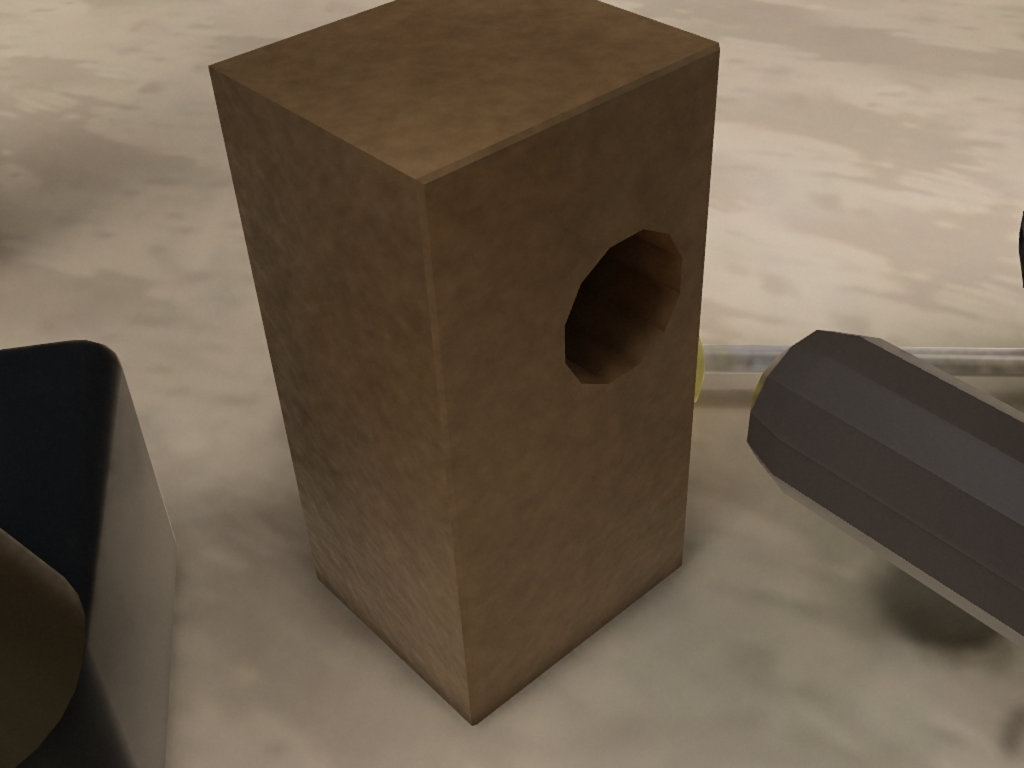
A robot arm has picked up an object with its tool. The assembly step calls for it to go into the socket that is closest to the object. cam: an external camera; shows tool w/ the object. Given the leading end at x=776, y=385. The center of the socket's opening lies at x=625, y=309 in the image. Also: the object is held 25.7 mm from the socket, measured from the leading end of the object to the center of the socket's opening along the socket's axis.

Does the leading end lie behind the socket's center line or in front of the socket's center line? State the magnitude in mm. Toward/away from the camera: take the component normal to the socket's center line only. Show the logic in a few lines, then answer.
Leading end at x=776, y=385, socket at x=625, y=309
Gap along the axis ≈ 25.7 mm
Pushed straight in, it lands at x=639, y=309
Its miss has a component of 12.2 px away from the viewer
Scale that way ≈ 3.72 px/mm
Offset = 12.2 / 3.72 = 3.3 mm
Final answer: Behind, 3.3 mm

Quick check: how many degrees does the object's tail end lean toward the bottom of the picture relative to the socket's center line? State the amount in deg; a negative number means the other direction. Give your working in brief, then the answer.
Leading end at x=776, y=385
30 mm back along its center line: x=974, y=497
If it were straight, that would be at x=974, y=494
The difference has a component of 2.1 px toward the bottom of the picture
At about 8.27 px/mm, that's 2.1 / 8.27 = 0.3 mm
Its tail end leans asin(0.3 / 30) = 1° that way, so its leading end points toward the top of the picture
Final answer: 1

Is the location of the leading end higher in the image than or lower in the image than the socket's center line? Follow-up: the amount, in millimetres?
Higher, 1.0 mm

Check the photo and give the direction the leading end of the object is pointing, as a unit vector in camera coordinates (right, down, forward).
[-0.67, -0.45, 0.59]

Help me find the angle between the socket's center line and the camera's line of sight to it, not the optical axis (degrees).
56 degrees

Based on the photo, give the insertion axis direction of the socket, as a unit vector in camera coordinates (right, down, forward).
[-0.67, -0.44, 0.60]

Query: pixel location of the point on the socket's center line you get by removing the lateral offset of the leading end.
x=763, y=386

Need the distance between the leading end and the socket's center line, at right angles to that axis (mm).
3.4 mm
